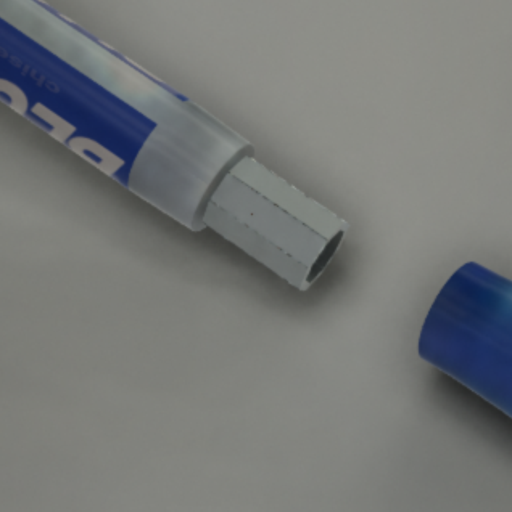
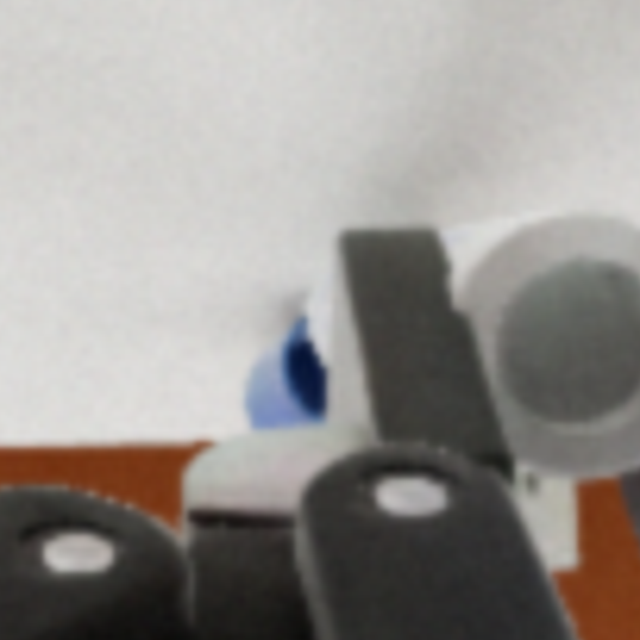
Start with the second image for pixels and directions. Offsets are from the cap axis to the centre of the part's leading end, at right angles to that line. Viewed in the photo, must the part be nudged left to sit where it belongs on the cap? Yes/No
No
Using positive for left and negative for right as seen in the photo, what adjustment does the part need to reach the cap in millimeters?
-2 mm
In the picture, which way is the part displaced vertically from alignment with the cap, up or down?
Up
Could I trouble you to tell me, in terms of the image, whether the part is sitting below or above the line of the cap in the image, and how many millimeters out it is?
Above, 1 mm
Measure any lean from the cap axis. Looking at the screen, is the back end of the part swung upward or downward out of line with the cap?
downward
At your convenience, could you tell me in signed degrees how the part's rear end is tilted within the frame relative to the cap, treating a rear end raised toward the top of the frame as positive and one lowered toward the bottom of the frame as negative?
-14°
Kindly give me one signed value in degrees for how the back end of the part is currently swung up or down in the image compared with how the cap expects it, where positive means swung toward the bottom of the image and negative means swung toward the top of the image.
+14°
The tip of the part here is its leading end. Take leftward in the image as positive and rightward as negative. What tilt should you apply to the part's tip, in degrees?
2°
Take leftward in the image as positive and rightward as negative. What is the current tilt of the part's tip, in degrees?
-2°
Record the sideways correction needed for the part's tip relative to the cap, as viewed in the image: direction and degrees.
Left, 2°
